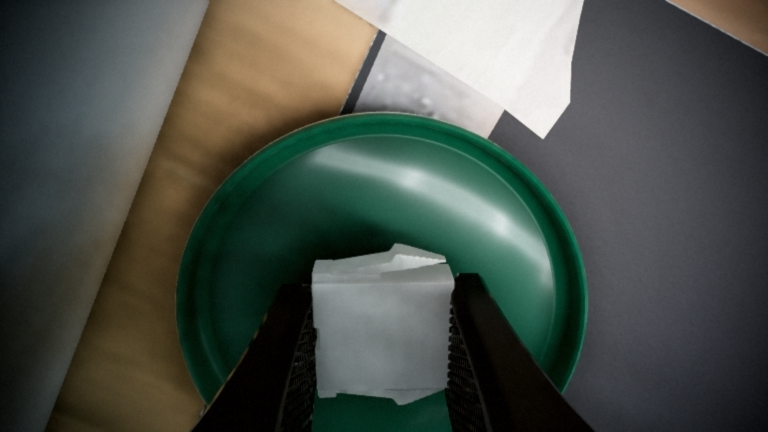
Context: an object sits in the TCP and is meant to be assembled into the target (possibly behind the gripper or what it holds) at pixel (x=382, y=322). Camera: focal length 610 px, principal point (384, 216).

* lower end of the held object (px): (383, 316)
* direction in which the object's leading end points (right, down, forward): [-0.02, -0.27, 0.96]
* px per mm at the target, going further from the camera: 4.4
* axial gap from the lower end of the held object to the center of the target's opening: 6.0 mm
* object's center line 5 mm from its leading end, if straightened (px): (383, 327)
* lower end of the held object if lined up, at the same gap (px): (382, 334)
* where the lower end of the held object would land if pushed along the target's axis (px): (383, 304)
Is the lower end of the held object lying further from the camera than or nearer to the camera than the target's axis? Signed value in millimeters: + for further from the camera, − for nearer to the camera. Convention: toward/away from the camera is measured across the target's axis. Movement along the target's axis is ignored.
-4.1
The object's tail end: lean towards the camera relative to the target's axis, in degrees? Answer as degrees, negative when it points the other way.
0
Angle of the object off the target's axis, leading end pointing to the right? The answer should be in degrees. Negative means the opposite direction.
0
